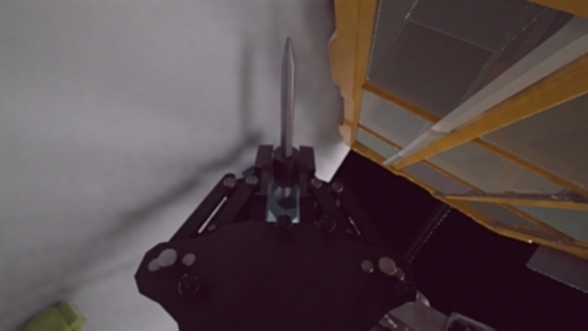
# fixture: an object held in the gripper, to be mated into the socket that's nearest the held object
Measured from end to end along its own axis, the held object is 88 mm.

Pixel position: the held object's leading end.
(285, 195)
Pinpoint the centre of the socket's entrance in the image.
(288, 195)
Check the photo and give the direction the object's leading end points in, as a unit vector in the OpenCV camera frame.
[-0.04, 0.73, 0.68]
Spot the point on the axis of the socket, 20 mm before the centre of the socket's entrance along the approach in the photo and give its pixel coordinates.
(289, 182)
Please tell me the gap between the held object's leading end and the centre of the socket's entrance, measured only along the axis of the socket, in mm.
1.3
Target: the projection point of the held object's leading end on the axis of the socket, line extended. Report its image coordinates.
(288, 194)
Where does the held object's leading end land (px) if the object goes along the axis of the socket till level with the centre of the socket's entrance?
(285, 196)
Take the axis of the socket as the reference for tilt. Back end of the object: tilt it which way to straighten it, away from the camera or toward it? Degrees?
Toward the camera, 18°
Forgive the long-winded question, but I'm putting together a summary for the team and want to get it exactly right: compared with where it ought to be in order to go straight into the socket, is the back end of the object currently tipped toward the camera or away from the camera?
Away
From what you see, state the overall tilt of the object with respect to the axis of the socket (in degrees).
18
